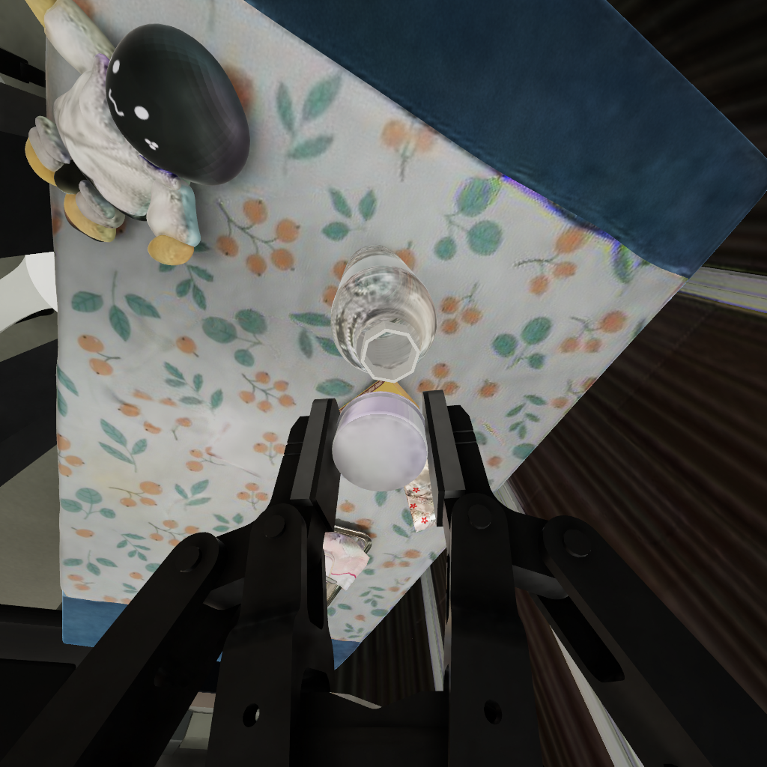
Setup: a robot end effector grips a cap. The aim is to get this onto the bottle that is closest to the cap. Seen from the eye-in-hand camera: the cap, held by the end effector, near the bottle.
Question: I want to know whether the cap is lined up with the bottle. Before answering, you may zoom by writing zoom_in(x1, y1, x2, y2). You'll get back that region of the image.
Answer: zoom_in(270, 290, 510, 530)
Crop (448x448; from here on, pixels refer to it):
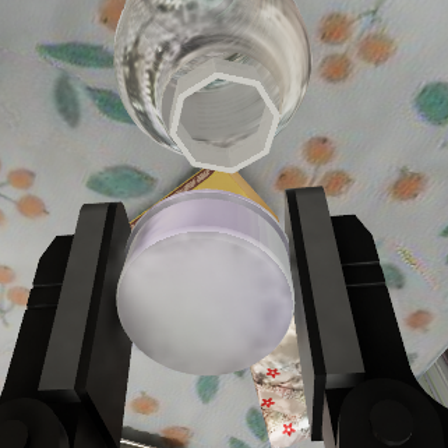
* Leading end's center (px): [208, 264]
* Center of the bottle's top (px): [224, 125]
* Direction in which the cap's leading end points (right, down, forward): [0.03, -0.40, 0.92]
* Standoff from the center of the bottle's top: 3.5 cm
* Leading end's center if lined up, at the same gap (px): [240, 206]
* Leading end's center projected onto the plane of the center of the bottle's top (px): [200, 174]
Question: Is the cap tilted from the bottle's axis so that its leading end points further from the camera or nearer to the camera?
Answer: Further
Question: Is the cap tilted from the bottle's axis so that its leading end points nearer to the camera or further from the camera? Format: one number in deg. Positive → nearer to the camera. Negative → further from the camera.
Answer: -6
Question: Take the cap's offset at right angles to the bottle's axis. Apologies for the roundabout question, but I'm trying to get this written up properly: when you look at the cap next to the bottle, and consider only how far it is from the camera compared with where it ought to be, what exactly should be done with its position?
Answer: Move it closer to the camera
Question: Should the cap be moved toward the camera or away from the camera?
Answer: toward the camera
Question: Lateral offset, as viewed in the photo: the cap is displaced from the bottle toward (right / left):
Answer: Left
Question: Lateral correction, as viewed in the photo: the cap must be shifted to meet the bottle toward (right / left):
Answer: Right
